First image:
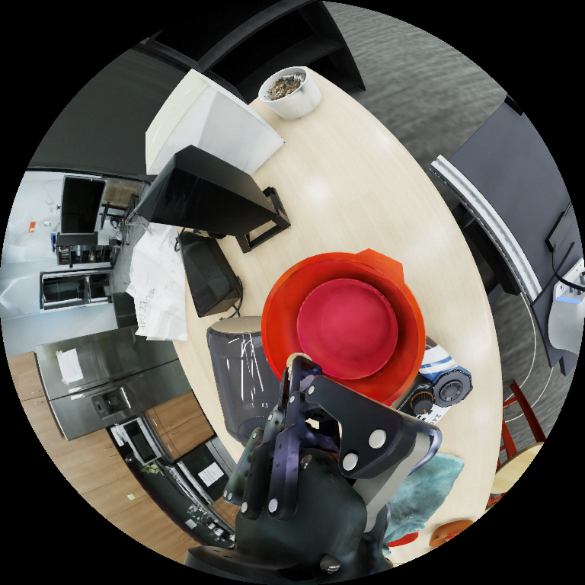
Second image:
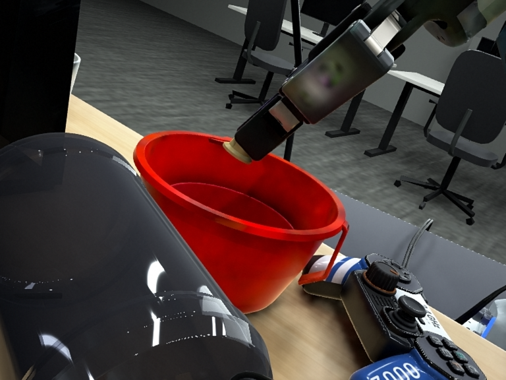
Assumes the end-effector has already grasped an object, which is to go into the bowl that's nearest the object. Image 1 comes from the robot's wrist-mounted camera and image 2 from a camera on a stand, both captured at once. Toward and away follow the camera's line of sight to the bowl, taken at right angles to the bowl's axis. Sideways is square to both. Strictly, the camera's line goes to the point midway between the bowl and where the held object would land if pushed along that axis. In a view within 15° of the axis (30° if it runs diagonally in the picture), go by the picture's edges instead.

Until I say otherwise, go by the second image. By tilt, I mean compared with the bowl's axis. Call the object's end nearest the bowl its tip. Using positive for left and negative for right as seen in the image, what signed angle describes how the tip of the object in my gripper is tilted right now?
15°
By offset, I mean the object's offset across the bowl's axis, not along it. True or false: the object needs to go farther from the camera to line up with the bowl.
True
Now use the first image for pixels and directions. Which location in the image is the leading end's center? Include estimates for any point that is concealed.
(300, 364)
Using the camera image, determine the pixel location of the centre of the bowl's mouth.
(333, 344)
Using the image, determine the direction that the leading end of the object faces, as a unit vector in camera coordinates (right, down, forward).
[0.24, -0.20, 0.95]
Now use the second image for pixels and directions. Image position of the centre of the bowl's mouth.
(243, 176)
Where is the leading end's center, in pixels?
(236, 153)
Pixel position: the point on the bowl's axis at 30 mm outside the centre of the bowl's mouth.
(258, 135)
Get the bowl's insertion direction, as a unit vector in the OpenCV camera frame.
[-0.32, 0.88, 0.36]
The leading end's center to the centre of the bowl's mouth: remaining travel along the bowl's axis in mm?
20 mm
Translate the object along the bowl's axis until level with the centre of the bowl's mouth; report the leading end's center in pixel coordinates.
(226, 183)
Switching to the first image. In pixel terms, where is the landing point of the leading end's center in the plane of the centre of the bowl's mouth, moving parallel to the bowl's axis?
(310, 354)
